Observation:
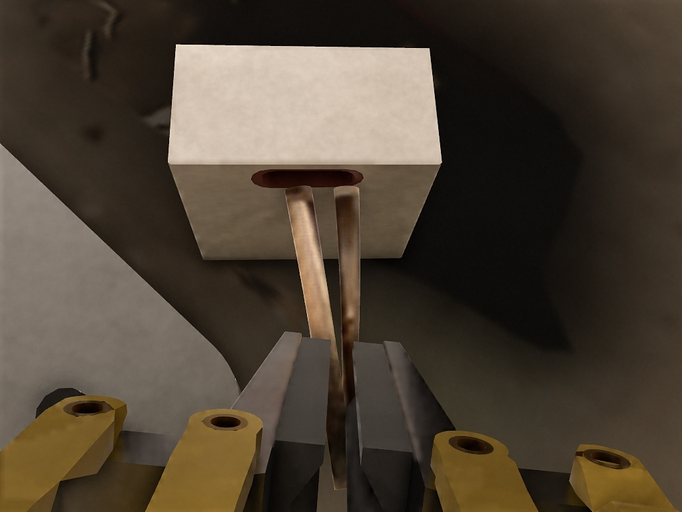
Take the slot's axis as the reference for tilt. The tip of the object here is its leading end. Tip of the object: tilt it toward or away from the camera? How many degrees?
Toward, 2°
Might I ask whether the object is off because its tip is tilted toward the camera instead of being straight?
No
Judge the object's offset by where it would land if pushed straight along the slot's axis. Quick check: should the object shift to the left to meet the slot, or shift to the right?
It should shift to the left.
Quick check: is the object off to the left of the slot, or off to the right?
It's off to the right.
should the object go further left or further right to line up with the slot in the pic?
further left
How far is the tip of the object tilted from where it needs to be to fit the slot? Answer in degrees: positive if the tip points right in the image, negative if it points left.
-4°
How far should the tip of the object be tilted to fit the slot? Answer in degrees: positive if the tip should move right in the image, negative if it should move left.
+4°
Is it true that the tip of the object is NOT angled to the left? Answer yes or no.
no
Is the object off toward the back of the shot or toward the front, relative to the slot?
Toward the back
